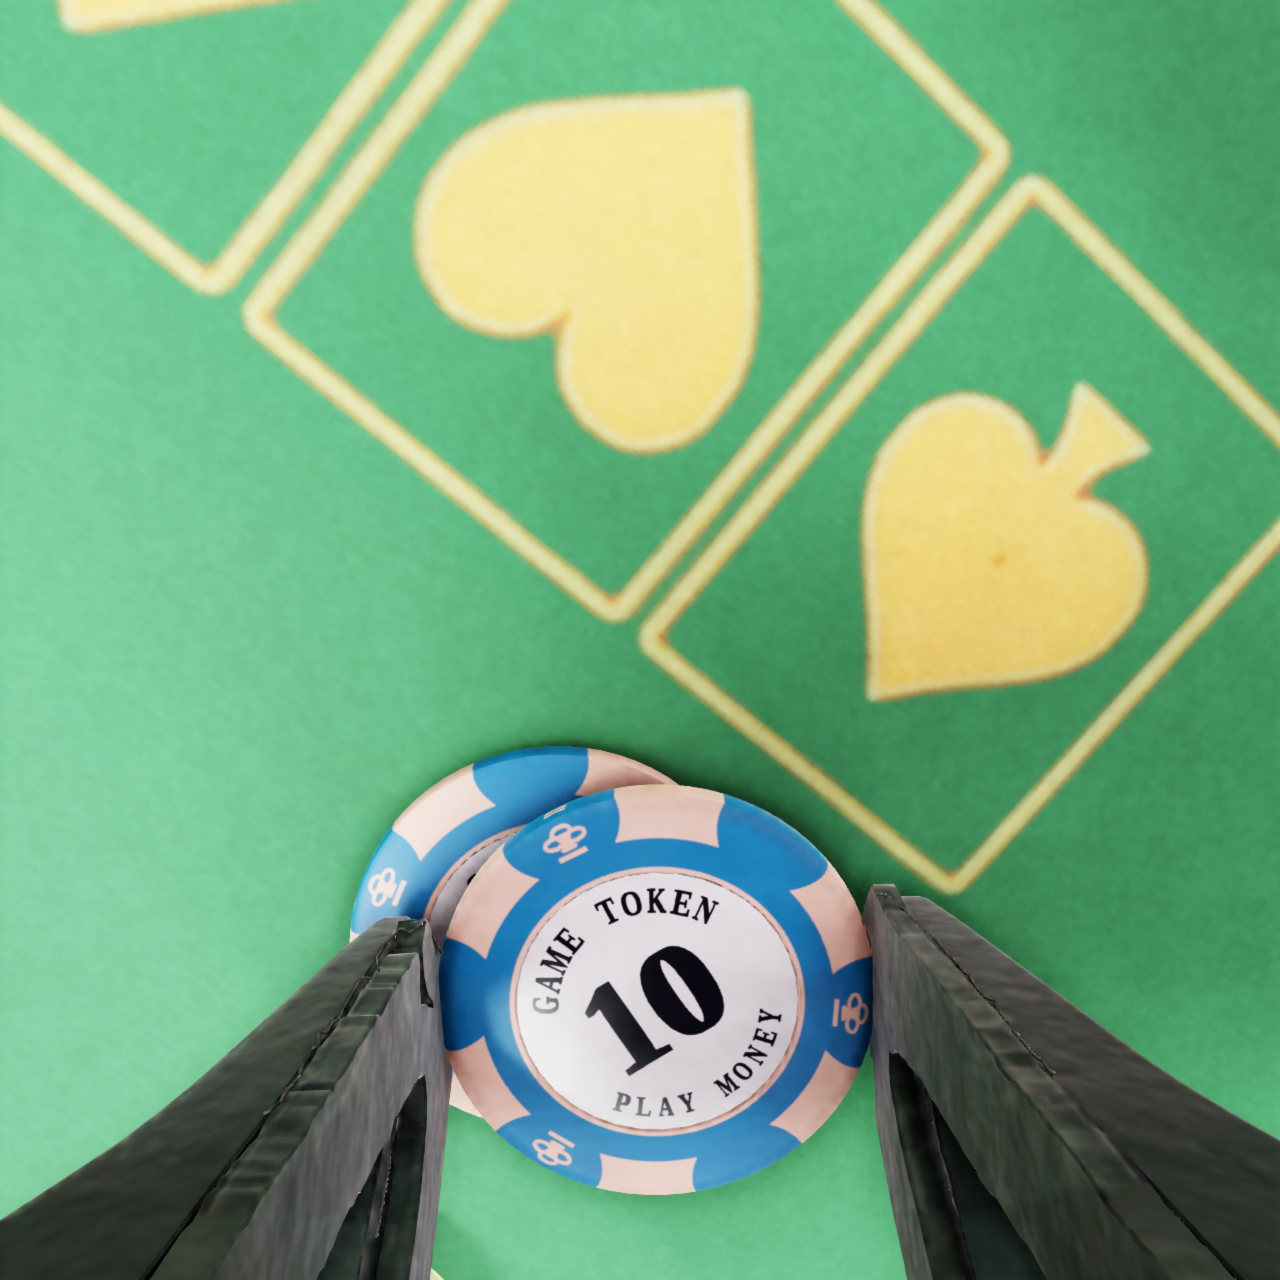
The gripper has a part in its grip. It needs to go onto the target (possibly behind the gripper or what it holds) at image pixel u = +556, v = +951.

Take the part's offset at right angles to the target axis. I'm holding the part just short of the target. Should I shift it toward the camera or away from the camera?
I should shift it toward the camera.

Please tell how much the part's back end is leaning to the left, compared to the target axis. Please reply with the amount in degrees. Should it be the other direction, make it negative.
4

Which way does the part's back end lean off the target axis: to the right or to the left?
left
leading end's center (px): [656, 985]
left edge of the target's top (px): [348, 971]
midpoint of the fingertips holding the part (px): [655, 962]
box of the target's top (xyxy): [349, 755, 755, 1132]
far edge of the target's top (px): [572, 1132]
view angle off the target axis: 28°

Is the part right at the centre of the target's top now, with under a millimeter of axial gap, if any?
no
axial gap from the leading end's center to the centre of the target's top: 5.6 mm
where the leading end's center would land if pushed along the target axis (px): [651, 955]
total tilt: 4°
